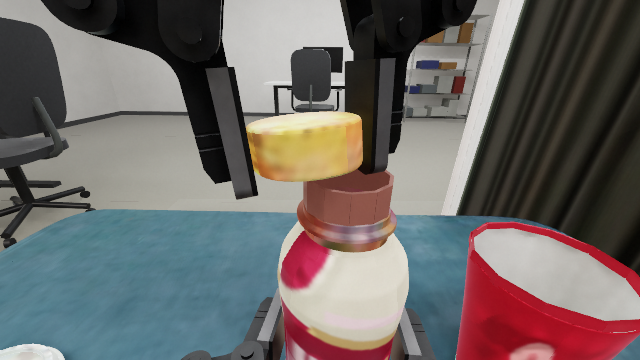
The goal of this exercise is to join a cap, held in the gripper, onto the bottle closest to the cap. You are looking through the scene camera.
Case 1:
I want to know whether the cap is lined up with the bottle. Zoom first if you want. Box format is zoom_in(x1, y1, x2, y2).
zoom_in(120, 30, 400, 310)
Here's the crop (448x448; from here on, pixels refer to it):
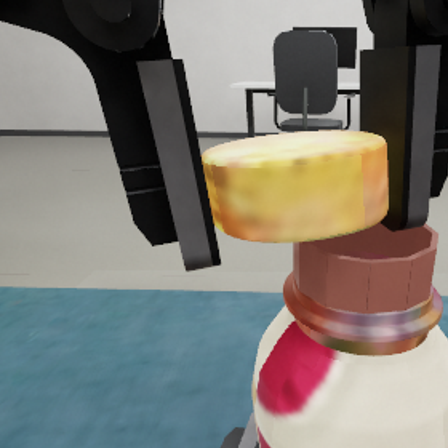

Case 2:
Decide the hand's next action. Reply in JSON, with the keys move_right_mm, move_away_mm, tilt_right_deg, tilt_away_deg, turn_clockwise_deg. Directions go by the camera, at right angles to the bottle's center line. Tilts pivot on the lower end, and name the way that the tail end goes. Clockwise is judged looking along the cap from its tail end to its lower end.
{"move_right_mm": 14.6, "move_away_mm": 0.9, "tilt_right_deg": 4, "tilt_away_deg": 0, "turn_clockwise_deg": 0}
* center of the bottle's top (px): [365, 230]
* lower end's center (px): [301, 214]
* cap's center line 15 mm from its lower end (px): [295, 147]
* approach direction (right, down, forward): [-0.01, 0.92, 0.40]
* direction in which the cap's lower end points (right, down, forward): [0.07, 0.92, 0.40]
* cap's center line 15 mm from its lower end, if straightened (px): [301, 147]
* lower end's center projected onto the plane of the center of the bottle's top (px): [301, 229]
